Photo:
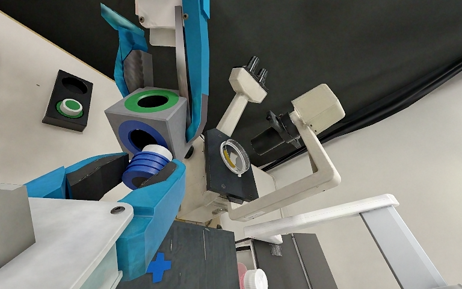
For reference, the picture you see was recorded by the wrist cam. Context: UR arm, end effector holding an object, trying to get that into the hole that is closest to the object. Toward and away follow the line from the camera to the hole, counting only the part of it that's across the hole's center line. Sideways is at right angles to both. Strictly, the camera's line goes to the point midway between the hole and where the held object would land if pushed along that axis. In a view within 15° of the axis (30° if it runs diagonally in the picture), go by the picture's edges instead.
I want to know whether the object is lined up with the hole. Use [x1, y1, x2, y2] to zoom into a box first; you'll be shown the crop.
[120, 100, 220, 200]
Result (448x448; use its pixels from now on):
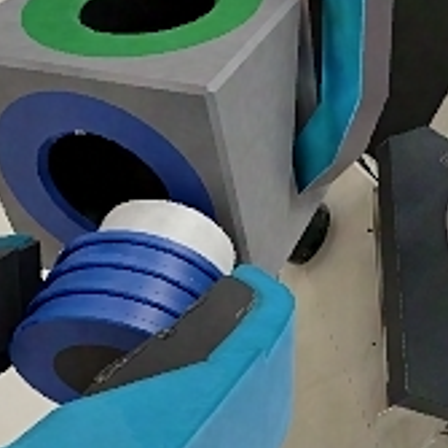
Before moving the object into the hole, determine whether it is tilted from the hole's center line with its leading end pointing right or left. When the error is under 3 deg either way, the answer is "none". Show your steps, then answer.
Leading end at x=170, y=242
30 mm back along its center line: x=126, y=342
If it were straight, that would be at x=102, y=332
The difference has a component of 25.3 px right
At about 4.67 px/mm, that's 25.3 / 4.67 = 5.4 mm
Its rear end leans asin(5.4 / 30) = 10° that way, so its leading end points left
Final answer: left
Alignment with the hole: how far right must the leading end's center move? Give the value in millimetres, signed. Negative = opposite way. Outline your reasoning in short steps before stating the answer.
Leading end at x=170, y=242, hole at x=105, y=191
Gap along the axis ≈ 4.1 mm
Pushed straight in, it lands at x=179, y=231
Its miss has a component of 82.1 px right
Scale that way ≈ 4.2 px/mm
Offset = 82.1 / 4.2 = 19.5 mm
Final answer: -19.5
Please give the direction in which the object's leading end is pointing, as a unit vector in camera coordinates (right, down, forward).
[0.04, -0.70, 0.71]
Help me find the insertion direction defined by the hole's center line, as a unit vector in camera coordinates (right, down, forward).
[0.20, -0.62, 0.76]
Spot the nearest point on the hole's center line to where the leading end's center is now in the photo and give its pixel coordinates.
x=96, y=202
